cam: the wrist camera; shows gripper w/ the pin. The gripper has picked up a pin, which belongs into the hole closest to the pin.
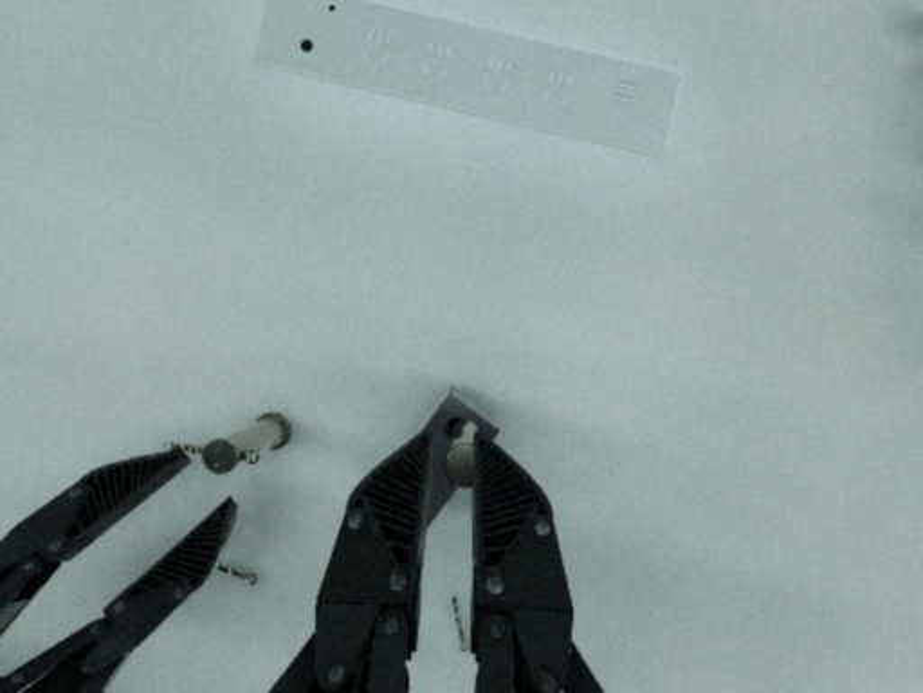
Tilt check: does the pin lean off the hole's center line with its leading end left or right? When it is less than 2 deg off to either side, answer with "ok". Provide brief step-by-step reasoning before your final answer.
Leading end at (465,431)
50 mm back along its center line: (466,456)
If it were straight, that would be at (466,457)
The difference has a component of 0.1 px right
At about 2.32 px/mm, that's 0.1 / 2.32 = 0.0 mm
Its tail end leans asin(0.0 / 50) = 0° that way
Final answer: ok
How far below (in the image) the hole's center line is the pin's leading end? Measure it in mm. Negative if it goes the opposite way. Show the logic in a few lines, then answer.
Leading end at (465,431), hole at (457,429)
Gap along the axis ≈ 14.1 mm
Pushed straight in, it lands at (465,425)
Its miss has a component of 4.0 px up in the image
Scale that way ≈ 1.7 px/mm
Offset = 4.0 / 1.7 = 2.4 mm
Final answer: -2.4
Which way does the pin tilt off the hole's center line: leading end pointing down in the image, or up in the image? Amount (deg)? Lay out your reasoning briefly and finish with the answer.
Leading end at (465,431)
50 mm back along its center line: (466,456)
If it were straight, that would be at (466,457)
The difference has a component of 0.7 px up in the image
At about 2.31 px/mm, that's 0.7 / 2.31 = 0.3 mm
Its tail end leans asin(0.3 / 50) = 0° that way
Final answer: 0 deg
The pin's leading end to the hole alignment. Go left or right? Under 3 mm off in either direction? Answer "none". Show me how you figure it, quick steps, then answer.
Leading end at (465,431), hole at (457,429)
Gap along the axis ≈ 14.1 mm
Pushed straight in, it lands at (465,425)
Its miss has a component of 8.0 px right
Scale that way ≈ 1.7 px/mm
Offset = 8.0 / 1.7 = 4.7 mm
Final answer: left
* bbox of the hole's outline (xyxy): [444, 417, 469, 442]
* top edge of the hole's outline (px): (457,417)
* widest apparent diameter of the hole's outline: 25 px
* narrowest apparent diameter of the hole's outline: 24 px
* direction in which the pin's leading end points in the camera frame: [0.00, -0.01, 1.00]
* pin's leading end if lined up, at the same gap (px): (456,435)
